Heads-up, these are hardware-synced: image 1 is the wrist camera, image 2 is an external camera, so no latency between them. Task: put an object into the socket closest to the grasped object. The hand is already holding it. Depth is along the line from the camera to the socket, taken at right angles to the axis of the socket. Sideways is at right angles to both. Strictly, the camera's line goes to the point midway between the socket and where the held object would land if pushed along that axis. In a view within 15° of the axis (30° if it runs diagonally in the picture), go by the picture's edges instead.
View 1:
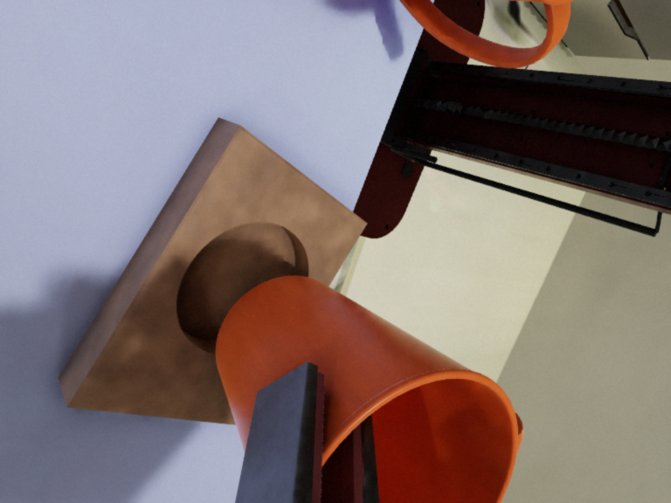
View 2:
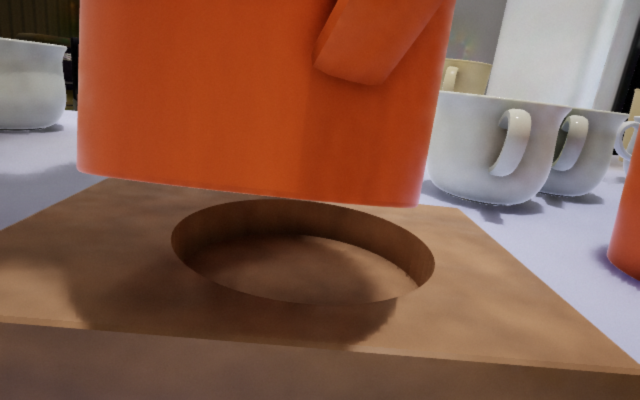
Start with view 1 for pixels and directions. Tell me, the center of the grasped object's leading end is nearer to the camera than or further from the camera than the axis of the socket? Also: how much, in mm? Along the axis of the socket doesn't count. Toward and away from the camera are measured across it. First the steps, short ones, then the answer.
View 1: leading end at (284, 340), socket at (249, 290)
View 2: leading end at (257, 189), socket at (305, 237)
Let g be the gap along the axis, d the offset away from view 1's camera, and s the offset downward in view 1
s ≈ 5.8 mm
In view 1 it looks 29.5 mm out along the axis: 0.64 g + 0.76 d - 0.02 s = 29.5
In view 2 it looks 9.1 mm out along the axis: 0.93 g - 0.36 d + 0.09 s = 9.1
Solving: g = 18.3 mm, d = 23.5 mm
So: further, 23.5 mm
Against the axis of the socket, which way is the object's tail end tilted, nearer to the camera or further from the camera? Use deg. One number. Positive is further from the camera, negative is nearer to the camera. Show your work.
Leading end at (284, 340)
50 mm back along its center line: (330, 396)
If it were straight, that would be at (349, 402)
The difference has a component of 16.0 px nearer to the camera
At about 1.35 px/mm, that's 16.0 / 1.35 = 11.9 mm
Its tail end leans asin(11.9 / 50) = 14° that way, so its leading end points further from the camera
So: -14
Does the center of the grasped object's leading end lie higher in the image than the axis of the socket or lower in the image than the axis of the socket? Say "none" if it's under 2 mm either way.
lower
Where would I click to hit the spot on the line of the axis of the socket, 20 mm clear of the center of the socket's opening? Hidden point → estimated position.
(270, 309)
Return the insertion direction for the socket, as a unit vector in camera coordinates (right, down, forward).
[-0.62, -0.37, 0.69]
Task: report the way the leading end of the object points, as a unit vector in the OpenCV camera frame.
[-0.46, -0.26, 0.85]
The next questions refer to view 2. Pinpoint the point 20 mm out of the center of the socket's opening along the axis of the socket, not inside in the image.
(313, 167)
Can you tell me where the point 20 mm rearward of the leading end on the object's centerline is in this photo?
(267, 97)
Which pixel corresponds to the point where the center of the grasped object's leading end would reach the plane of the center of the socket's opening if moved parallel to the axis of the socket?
(252, 265)
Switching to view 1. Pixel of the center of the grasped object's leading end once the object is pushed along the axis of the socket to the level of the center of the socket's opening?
(266, 322)
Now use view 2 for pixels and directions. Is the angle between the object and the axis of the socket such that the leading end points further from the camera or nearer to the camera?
nearer
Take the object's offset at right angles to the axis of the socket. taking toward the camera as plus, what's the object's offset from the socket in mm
+20.6 mm
